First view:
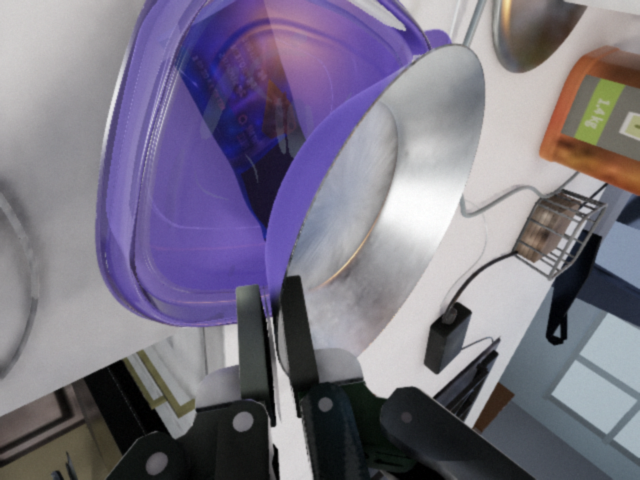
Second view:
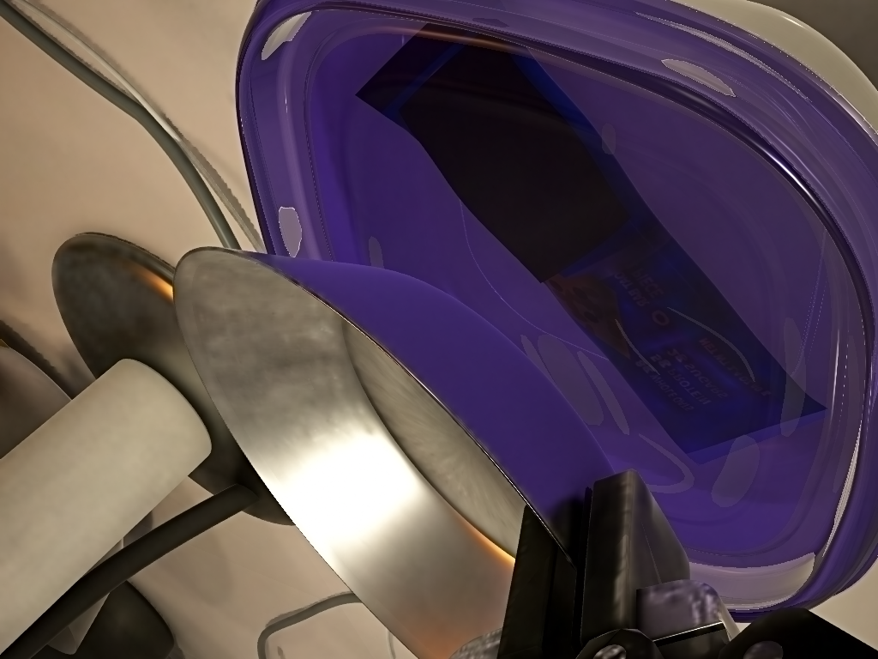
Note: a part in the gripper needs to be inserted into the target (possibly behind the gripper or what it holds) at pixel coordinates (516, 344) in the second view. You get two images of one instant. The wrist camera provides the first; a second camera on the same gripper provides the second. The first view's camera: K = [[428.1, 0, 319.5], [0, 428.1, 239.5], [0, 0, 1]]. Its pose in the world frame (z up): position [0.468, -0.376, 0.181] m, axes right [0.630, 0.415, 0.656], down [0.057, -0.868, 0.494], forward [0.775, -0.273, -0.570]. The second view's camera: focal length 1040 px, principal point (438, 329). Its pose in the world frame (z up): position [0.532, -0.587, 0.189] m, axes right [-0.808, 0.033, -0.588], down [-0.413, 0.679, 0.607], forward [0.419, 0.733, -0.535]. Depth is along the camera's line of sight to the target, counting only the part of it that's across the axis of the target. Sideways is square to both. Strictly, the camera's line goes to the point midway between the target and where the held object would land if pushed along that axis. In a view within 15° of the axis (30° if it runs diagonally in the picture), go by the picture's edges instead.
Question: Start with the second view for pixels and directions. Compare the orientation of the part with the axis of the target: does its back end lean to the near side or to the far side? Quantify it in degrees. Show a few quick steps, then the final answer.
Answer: Leading end at (478, 435)
20 mm back along its center line: (413, 495)
If it were straight, that would be at (423, 500)
The difference has a component of 5.0 px to the far side
At about 2.05 px/mm, that's 5.0 / 2.05 = 2.4 mm
Its back end leans asin(2.4 / 20) = 7° that way, so its leading end points to the near side
So: 7° to the far side

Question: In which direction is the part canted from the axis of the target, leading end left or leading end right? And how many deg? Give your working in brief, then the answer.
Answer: Leading end at (478, 435)
20 mm back along its center line: (413, 495)
If it were straight, that would be at (423, 500)
The difference has a component of 10.6 px left
At about 4.87 px/mm, that's 10.6 / 4.87 = 2.2 mm
Its back end leans asin(2.2 / 20) = 6° that way, so its leading end points right
So: 6° right

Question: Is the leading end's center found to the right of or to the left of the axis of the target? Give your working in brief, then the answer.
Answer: Leading end at (478, 435), target at (516, 344)
Gap along the axis ≈ 26.0 mm
Pushed straight in, it lands at (543, 360)
Its miss has a component of 30.6 px right
Scale that way ≈ 4.36 px/mm
Offset = 30.6 / 4.36 = 7.0 mm
So: right
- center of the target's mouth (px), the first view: (309, 180)
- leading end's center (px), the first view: (339, 202)
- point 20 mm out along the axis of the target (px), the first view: (339, 199)
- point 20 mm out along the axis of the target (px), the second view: (466, 400)
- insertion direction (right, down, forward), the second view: [0.59, -0.61, 0.54]
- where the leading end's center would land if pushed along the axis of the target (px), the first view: (299, 176)

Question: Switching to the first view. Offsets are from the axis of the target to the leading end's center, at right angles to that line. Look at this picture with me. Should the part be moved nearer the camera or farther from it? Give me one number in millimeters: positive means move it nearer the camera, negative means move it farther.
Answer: -7.3 mm

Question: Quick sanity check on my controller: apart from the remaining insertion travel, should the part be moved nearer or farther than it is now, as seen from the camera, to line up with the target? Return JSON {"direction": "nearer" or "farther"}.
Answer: {"direction": "farther"}

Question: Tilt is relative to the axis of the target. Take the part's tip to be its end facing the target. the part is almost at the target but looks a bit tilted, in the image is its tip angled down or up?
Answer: its tip is angled down.

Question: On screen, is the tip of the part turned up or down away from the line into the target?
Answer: down
